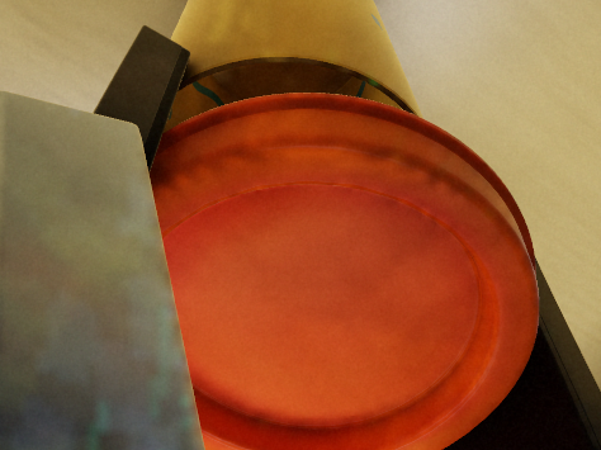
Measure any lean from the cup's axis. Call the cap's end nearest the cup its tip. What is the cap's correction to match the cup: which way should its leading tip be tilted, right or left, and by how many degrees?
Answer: Left, 3 degrees

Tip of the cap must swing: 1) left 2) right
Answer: 1

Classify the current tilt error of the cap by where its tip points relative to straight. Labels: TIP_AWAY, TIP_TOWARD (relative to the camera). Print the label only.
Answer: TIP_AWAY

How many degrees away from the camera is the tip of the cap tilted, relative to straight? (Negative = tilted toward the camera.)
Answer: 5°

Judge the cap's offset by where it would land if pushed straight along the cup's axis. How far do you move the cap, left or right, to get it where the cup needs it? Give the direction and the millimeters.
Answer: 2 mm left

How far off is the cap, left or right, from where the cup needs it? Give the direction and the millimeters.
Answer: 2 mm right

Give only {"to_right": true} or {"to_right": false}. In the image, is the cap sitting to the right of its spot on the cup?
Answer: {"to_right": true}
